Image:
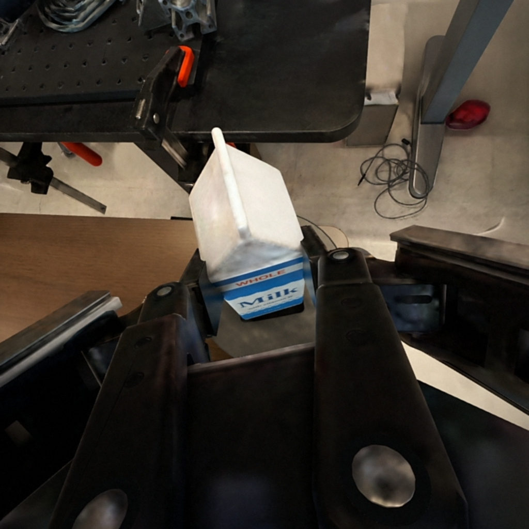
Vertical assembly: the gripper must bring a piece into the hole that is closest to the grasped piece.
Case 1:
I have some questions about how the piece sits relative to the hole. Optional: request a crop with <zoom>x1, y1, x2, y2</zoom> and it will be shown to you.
<zoom>90, 50, 360, 320</zoom>
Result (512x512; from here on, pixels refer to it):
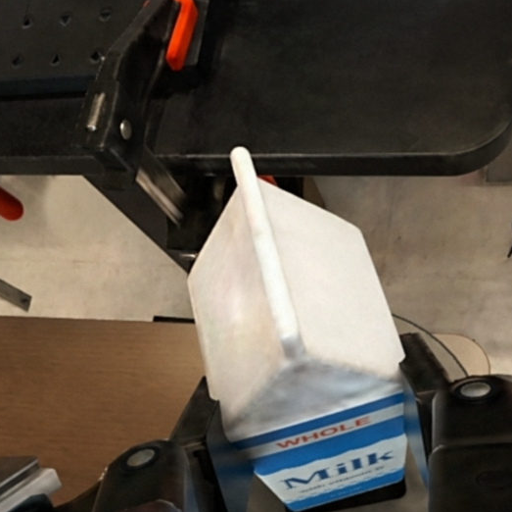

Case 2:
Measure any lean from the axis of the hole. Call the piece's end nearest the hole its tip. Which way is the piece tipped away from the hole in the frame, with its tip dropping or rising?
dropping

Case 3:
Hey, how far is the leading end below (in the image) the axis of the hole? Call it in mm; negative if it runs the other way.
-0.5

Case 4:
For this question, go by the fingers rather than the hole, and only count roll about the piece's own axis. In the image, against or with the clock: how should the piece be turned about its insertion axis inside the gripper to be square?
with the clock

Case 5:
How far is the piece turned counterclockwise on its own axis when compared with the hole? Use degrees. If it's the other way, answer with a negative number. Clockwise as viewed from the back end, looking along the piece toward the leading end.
7

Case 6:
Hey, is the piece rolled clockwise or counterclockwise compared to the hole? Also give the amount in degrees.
7° counterclockwise

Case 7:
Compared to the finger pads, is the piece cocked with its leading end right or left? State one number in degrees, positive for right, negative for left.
0

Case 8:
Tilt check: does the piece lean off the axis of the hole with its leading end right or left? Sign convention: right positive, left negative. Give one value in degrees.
-5

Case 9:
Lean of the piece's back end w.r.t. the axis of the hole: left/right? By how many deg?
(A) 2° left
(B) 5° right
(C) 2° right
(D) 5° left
B
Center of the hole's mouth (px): (336, 445)
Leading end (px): (332, 441)
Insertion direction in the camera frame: [0.21, 0.20, 0.96]
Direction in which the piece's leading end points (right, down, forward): [0.11, 0.36, 0.93]
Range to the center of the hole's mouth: 18.6 cm

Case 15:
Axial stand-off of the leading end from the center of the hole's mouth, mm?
Unclear when looking along the axis: probably 3 to 23 mm. A side view would help.
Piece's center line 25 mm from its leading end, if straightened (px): (314, 430)
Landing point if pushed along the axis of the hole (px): (336, 444)
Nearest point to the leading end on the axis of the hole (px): (332, 443)
